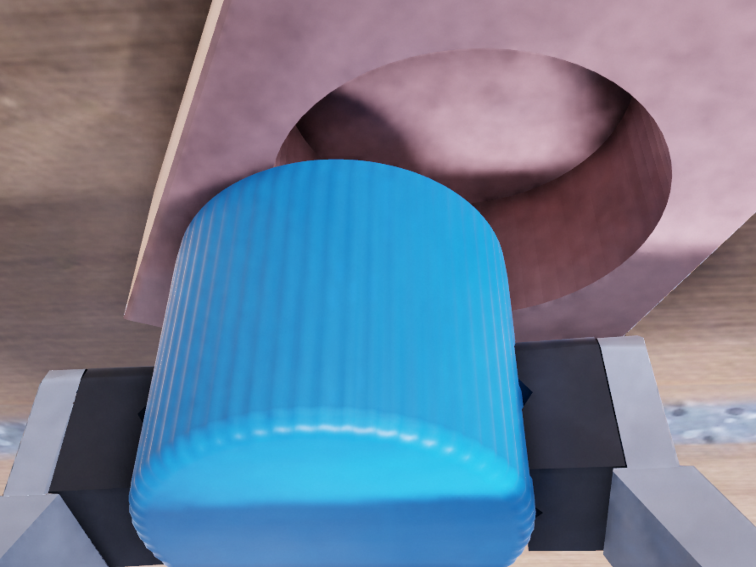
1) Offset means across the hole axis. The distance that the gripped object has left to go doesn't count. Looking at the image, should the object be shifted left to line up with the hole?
No
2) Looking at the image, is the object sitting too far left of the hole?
Yes
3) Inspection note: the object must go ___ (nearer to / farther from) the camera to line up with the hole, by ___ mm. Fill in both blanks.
Nearer to, 12.7 mm
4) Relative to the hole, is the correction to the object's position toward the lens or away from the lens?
Toward the lens
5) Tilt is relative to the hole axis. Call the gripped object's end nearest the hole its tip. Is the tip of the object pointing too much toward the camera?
No
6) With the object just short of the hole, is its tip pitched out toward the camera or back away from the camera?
Back away from the camera
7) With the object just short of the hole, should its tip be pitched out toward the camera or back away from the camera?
Out toward the camera
